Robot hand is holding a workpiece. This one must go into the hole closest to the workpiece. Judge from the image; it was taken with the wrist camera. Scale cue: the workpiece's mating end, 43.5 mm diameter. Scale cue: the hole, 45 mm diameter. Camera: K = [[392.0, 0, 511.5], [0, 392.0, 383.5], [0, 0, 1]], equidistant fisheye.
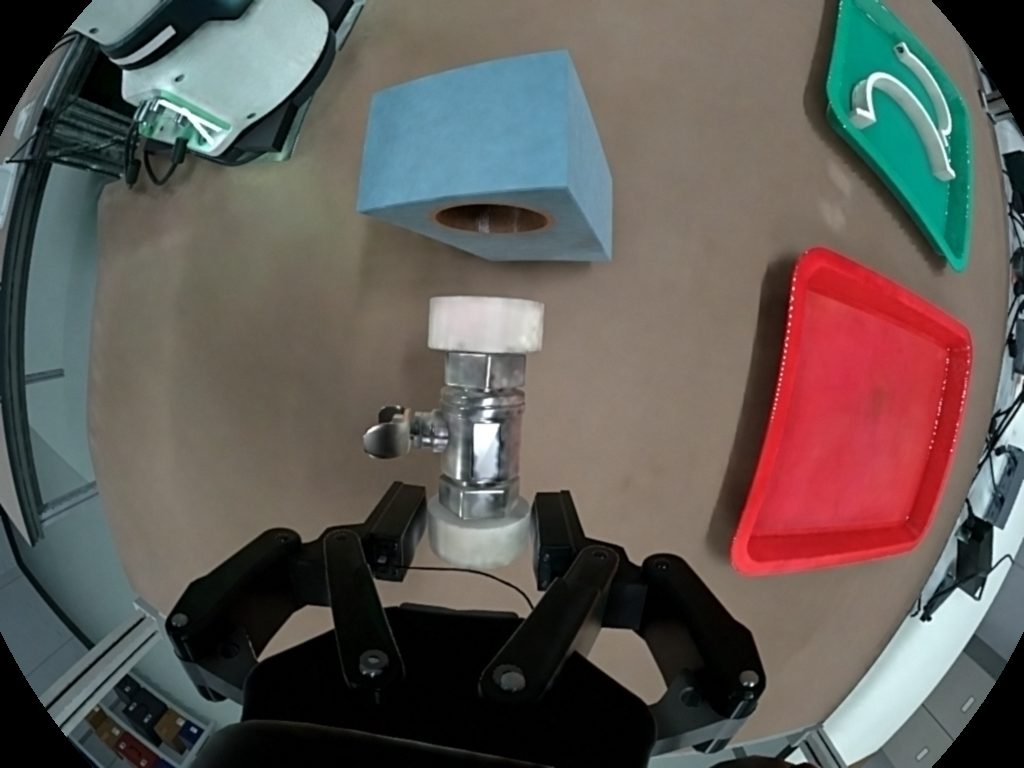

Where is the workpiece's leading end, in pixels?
[487, 301]
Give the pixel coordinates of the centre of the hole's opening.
[491, 220]
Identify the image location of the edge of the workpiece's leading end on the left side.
[430, 299]
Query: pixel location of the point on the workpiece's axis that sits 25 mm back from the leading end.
[484, 365]
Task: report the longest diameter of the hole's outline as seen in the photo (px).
113
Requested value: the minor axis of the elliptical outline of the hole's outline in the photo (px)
29
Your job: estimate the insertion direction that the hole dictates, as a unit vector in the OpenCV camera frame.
[0.04, -0.99, -0.16]
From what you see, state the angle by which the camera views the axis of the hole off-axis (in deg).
75.2
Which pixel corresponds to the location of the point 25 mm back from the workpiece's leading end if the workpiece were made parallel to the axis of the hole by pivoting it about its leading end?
[484, 365]
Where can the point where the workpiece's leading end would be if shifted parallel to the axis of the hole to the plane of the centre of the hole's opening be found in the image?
[491, 217]
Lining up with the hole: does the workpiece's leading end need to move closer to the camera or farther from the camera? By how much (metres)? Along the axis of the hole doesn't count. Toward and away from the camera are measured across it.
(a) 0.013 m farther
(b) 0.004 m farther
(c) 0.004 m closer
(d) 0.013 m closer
b
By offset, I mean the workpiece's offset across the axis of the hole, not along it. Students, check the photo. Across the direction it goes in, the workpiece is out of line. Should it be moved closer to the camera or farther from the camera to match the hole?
Farther
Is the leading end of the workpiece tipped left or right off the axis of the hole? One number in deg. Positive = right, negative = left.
0.6
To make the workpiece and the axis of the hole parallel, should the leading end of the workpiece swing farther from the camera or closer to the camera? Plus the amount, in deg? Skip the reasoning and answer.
1.1° closer
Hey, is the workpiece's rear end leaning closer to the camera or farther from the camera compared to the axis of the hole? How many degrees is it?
1.1° closer
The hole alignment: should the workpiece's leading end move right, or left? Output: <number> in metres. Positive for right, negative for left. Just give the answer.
0.000
